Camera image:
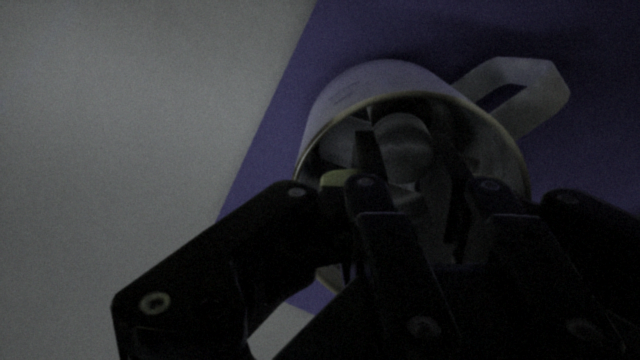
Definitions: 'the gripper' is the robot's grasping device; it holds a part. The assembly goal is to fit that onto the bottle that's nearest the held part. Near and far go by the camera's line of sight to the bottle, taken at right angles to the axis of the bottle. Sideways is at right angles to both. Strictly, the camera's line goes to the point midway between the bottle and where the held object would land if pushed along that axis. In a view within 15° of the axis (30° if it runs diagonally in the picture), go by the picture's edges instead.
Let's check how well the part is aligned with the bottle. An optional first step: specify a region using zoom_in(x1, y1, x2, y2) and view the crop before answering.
zoom_in(340, 70, 460, 190)
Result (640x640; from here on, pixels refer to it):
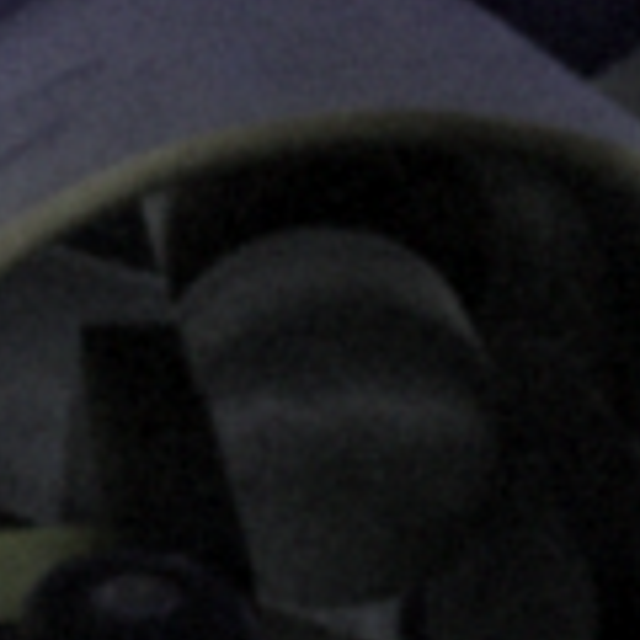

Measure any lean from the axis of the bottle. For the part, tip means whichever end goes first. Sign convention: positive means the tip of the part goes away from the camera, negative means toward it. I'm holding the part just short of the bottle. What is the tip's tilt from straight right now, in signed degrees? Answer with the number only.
-9

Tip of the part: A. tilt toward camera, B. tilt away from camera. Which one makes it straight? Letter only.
B

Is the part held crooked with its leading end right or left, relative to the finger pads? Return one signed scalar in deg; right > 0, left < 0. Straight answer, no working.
0

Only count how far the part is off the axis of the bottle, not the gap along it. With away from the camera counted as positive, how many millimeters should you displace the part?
-2.7 mm

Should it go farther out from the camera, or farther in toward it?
Farther in toward the camera, 2.7 mm.
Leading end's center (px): (310, 378)
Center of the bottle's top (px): (347, 280)
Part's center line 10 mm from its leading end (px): (334, 442)
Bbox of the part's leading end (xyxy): [149, 226, 472, 521]
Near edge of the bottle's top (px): (296, 176)
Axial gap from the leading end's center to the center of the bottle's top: 8.3 mm
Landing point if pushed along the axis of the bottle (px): (296, 346)
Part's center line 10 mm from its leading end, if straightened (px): (328, 420)
